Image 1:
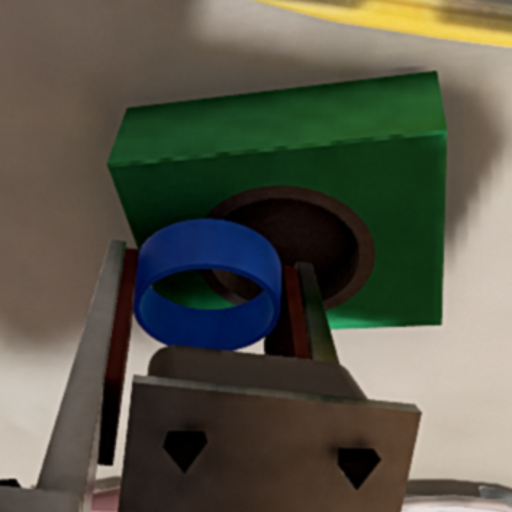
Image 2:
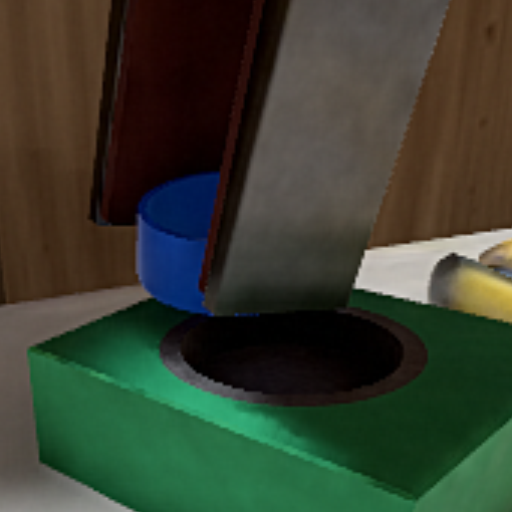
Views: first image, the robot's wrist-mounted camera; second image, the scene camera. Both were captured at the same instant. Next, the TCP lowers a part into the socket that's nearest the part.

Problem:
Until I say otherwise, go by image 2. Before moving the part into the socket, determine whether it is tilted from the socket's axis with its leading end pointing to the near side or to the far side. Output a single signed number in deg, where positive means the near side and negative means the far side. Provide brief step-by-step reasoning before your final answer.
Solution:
Leading end at [232, 270]
10 mm back along its center line: [233, 215]
If it were straight, that would be at [233, 213]
The difference has a component of 2.0 px to the near side
At about 1.6 px/mm, that's 2.0 / 1.6 = 1.2 mm
Its tail end leans asin(1.2 / 10) = 7° that way, so its leading end points to the far side
Final answer: -7
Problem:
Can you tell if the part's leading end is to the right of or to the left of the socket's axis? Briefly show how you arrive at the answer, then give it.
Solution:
Leading end at [232, 270], socket at [289, 346]
Gap along the axis ≈ 8.2 mm
Pushed straight in, it lands at [232, 314]
Its miss has a component of 57.7 px left
Scale that way ≈ 5.99 px/mm
Offset = 57.7 / 5.99 = 9.6 mm
Final answer: left
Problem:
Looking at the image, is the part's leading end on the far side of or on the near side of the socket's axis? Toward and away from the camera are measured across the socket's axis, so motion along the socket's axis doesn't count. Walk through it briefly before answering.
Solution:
Image 2: leading end at [232, 270], socket at [289, 346]
Image 1: leading end at [207, 269], socket at [282, 257]
Let g be the gap along the axis, d the offset away from image 2's camera, and s the offset to the right in image 2
s ≈ -9.6 mm
In image 2 it looks 12.8 mm out along the axis: 0.92 g + 0.4 d + 0.02 s = 12.8
In image 1 it looks 4.0 mm out along the axis: 0.69 g - 0.5 d - 0.53 s = 4.0
Solving: g = 8.2 mm, d = 13.5 mm
Final answer: far side
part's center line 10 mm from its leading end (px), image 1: [206, 304]
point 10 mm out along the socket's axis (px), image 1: [279, 287]
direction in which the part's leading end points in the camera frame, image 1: [0.04, -0.77, 0.63]
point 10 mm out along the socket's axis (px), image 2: [291, 287]
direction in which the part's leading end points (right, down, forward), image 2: [0.07, 0.83, 0.56]
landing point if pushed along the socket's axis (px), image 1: [212, 245]
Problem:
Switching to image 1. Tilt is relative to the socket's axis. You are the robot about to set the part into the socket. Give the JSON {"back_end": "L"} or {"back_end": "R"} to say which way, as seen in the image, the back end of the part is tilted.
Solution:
{"back_end": "R"}
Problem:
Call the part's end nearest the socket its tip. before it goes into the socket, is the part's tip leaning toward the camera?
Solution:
yes
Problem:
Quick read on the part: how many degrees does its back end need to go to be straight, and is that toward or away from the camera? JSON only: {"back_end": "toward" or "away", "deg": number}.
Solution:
{"back_end": "toward", "deg": 4}
